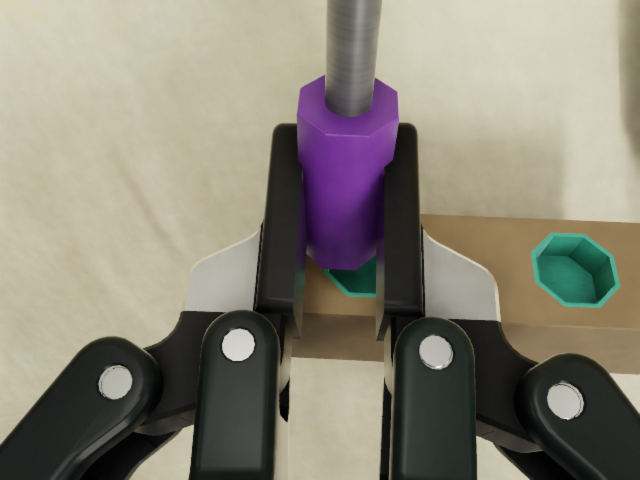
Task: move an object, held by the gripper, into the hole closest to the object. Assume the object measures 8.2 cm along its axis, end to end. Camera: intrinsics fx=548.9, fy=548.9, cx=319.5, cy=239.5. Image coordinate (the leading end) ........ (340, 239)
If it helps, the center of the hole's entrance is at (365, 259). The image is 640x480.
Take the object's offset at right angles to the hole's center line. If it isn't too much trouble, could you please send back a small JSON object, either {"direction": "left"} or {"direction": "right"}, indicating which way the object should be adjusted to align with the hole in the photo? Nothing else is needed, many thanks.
{"direction": "right"}
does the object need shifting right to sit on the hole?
yes
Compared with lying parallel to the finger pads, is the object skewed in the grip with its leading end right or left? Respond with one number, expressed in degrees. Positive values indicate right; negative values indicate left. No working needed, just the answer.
-1
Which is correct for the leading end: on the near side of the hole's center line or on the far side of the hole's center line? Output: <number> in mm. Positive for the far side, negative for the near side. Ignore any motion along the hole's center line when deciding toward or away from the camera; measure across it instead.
-3.0
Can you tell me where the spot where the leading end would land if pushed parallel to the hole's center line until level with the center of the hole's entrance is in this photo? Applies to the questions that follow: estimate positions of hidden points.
(338, 268)
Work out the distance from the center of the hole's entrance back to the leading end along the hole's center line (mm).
14.6 mm
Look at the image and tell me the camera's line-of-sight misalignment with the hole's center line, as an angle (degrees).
28°
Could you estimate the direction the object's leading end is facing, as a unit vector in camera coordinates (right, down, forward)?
[-0.01, 0.61, 0.79]
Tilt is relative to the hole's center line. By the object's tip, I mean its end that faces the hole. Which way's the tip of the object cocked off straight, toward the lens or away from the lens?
Toward
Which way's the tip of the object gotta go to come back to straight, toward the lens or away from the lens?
Away
